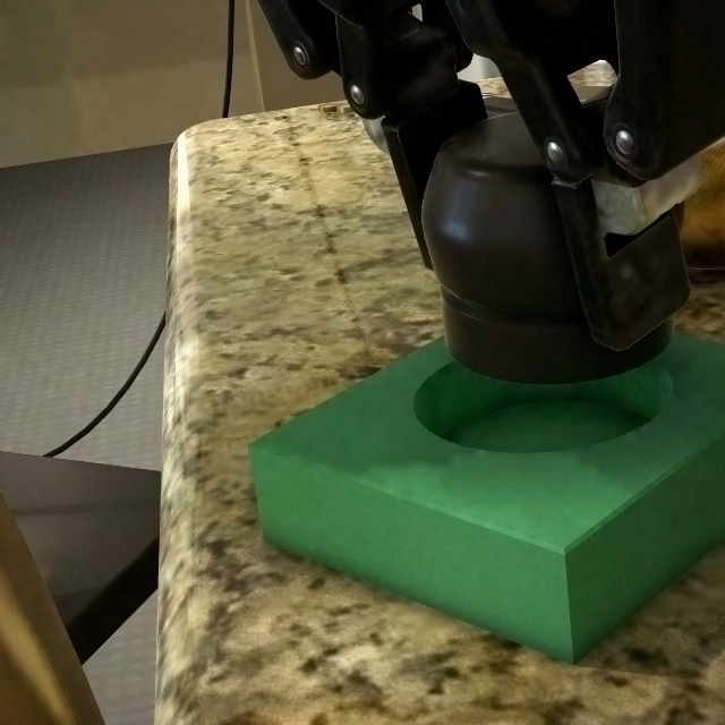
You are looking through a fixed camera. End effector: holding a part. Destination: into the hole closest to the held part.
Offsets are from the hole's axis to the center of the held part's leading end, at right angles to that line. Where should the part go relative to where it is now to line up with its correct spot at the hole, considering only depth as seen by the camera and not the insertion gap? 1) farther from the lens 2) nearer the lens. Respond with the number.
2

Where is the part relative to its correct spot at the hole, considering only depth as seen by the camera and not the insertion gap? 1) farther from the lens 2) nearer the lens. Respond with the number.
1

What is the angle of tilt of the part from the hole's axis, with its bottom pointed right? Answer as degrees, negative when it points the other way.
-1.3

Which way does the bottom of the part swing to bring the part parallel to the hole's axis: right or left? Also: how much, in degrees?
Right, 1.3°

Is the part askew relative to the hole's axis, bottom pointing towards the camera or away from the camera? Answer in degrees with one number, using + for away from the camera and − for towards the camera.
+1.1

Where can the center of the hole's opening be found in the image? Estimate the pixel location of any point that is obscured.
(541, 391)

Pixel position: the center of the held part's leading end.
(558, 335)

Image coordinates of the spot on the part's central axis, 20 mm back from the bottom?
(554, 246)

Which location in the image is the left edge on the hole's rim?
(412, 401)

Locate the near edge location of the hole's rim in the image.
(545, 452)

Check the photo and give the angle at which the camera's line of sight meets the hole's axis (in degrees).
64.4°

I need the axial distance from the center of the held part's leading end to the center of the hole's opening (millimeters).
9 mm

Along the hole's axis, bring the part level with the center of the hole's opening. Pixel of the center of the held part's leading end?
(561, 375)

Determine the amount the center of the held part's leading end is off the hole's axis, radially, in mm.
8 mm
